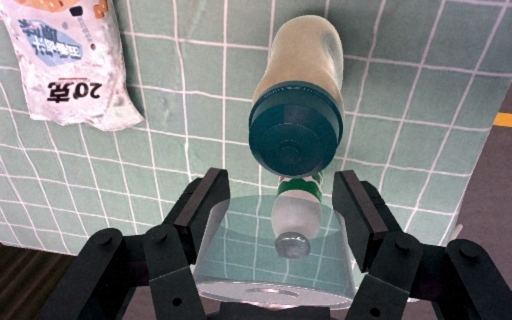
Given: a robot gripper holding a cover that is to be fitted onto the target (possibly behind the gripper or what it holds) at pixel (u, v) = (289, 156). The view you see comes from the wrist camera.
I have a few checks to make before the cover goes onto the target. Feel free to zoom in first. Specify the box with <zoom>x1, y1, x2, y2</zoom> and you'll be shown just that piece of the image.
<zoom>130, 30, 420, 320</zoom>
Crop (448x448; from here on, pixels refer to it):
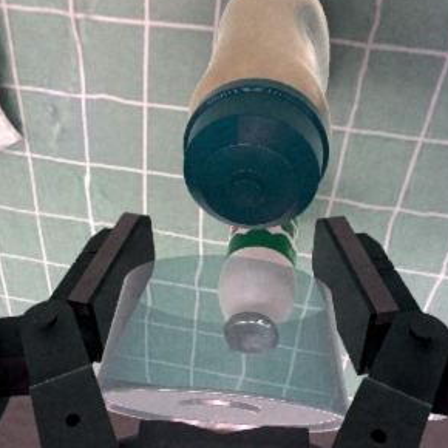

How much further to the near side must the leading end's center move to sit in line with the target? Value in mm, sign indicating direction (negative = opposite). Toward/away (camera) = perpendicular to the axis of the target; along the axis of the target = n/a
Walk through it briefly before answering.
Leading end at (226,295), target at (246,194)
Gap along the axis ≈ 43.0 mm
Pushed straight on, it lands at (245,190)
Its miss has a component of 4.3 px to the near side
Scale that way ≈ 2.75 px/mm
Offset = 4.3 / 2.75 = 1.6 mm
So: -1.6

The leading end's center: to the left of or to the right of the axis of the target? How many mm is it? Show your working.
Leading end at (226,295), target at (246,194)
Gap along the axis ≈ 43.0 mm
Pushed straight on, it lands at (245,190)
Its miss has a component of 1.7 px left
Scale that way ≈ 3.39 px/mm
Offset = 1.7 / 3.39 = 0.5 mm
So: 0.5 mm left

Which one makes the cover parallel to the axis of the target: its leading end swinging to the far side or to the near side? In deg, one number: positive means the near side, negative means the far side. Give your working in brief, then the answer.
If it were straight, the cover would be seen about 46° from end-on
It's seen about 71° from end-on
Its rear end leans 71 - 46 = 25° to the far side, so its leading end points to the near side
So: -25

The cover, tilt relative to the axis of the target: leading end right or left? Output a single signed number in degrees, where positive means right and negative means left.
-7

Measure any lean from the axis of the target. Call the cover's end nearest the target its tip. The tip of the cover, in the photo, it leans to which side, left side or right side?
left
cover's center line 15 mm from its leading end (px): (222,360)
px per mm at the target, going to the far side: 2.7
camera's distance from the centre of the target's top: 16.2 cm
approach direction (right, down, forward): [0.18, -0.58, 0.79]
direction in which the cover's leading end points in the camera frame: [0.09, -0.88, 0.47]
